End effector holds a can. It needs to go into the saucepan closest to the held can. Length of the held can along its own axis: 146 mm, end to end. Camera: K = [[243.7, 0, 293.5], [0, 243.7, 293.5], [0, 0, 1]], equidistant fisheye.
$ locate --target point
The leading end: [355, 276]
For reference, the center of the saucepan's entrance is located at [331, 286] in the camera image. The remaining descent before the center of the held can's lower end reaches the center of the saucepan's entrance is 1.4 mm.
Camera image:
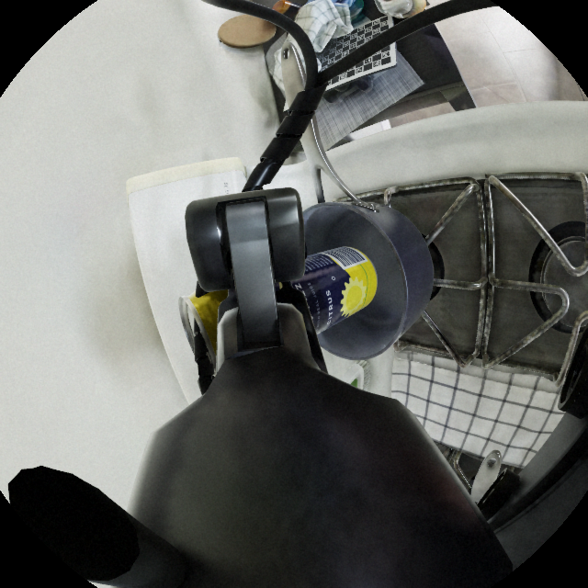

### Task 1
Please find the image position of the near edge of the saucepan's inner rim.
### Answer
[396, 259]

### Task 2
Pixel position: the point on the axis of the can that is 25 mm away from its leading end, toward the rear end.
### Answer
[337, 283]

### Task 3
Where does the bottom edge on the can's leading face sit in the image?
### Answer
[365, 301]

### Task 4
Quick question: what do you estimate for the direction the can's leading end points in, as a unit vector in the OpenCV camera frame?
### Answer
[0.76, -0.29, 0.58]

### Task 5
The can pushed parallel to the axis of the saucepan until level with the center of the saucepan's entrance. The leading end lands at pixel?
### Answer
[355, 275]

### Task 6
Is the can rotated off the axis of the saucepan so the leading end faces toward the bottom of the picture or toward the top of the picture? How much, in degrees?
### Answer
0 deg

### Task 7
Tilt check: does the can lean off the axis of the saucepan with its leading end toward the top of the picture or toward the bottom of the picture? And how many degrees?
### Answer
0 deg

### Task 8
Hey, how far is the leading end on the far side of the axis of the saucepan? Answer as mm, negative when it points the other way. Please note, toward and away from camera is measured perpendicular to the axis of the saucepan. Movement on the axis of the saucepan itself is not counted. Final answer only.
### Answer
-34.3

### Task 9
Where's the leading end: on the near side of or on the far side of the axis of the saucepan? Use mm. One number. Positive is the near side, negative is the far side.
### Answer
34.3
